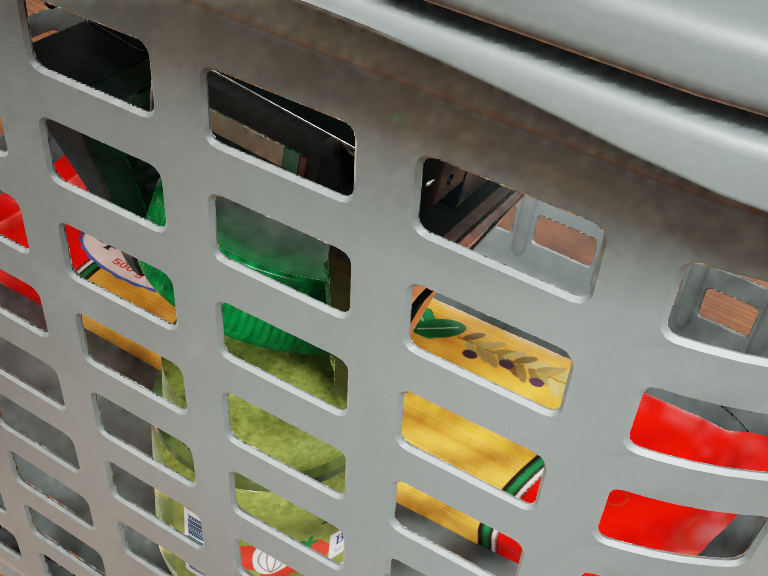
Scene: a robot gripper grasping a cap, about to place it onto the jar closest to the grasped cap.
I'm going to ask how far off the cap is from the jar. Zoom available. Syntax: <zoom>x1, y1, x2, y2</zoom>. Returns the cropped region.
<zoom>10, 100, 470, 560</zoom>
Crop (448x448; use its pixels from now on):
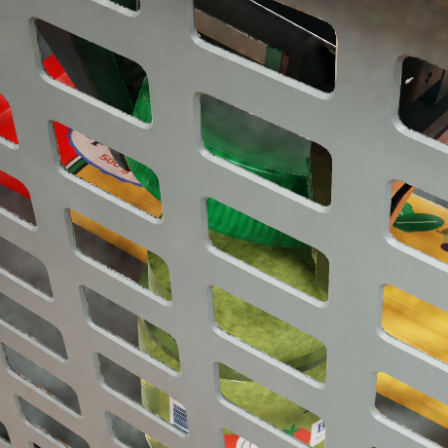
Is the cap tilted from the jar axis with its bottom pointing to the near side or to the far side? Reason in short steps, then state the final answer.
Bottom at (245, 174)
10 mm back along its center line: (256, 143)
If it were straight, that would be at (246, 145)
The difference has a component of 3.6 px to the far side
At about 2.25 px/mm, that's 3.6 / 2.25 = 1.6 mm
Its tail end leans asin(1.6 / 10) = 9° that way, so its bottom points to the near side
Answer: Near side
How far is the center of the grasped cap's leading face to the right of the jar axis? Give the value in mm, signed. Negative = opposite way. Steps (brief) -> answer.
Bottom at (245, 174), jar at (254, 245)
Gap along the axis ≈ 23.5 mm
Pushed straight on, it lands at (244, 239)
Its miss has a component of 10.7 px left
Scale that way ≈ 3.53 px/mm
Offset = 10.7 / 3.53 = 3.0 mm
Answer: -3.0
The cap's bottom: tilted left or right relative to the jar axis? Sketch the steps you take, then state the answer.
Bottom at (245, 174)
10 mm back along its center line: (256, 143)
If it were straight, that would be at (246, 145)
The difference has a component of 10.1 px right
At about 3.76 px/mm, that's 10.1 / 3.76 = 2.7 mm
Its tail end leans asin(2.7 / 10) = 16° that way, so its bottom points left
Answer: Left
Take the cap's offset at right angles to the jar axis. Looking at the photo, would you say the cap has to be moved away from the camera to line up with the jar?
No
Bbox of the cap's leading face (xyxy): [123, 111, 360, 247]
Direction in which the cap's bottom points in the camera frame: [-0.34, 0.83, 0.44]
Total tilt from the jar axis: 18°
